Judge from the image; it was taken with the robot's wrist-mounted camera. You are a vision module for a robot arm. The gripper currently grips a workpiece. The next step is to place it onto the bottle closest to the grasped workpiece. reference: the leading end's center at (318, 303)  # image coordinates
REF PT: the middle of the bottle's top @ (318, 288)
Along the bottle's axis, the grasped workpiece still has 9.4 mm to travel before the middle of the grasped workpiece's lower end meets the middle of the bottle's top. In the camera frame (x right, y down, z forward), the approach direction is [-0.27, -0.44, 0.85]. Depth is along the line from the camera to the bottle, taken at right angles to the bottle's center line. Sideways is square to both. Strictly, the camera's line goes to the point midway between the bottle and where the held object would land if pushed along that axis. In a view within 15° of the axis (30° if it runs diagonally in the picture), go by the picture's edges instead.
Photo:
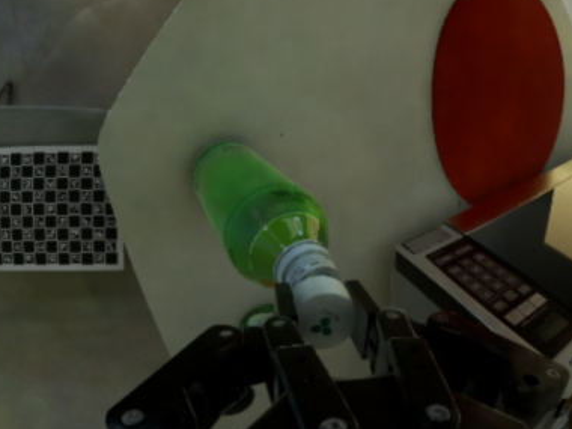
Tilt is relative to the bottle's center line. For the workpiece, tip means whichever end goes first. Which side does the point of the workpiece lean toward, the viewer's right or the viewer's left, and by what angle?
The viewer's right, 9°

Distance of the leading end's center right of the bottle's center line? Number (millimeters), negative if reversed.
-4.9

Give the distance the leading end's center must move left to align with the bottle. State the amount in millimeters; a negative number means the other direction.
-4.9

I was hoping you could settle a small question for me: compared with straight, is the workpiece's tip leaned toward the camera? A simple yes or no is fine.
No

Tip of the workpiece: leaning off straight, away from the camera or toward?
Away
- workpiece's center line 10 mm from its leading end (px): (321, 314)
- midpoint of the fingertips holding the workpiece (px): (316, 300)
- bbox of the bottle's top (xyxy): [296, 266, 341, 308]
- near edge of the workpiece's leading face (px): (301, 280)
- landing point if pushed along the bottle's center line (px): (309, 292)
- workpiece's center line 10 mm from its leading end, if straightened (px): (327, 316)
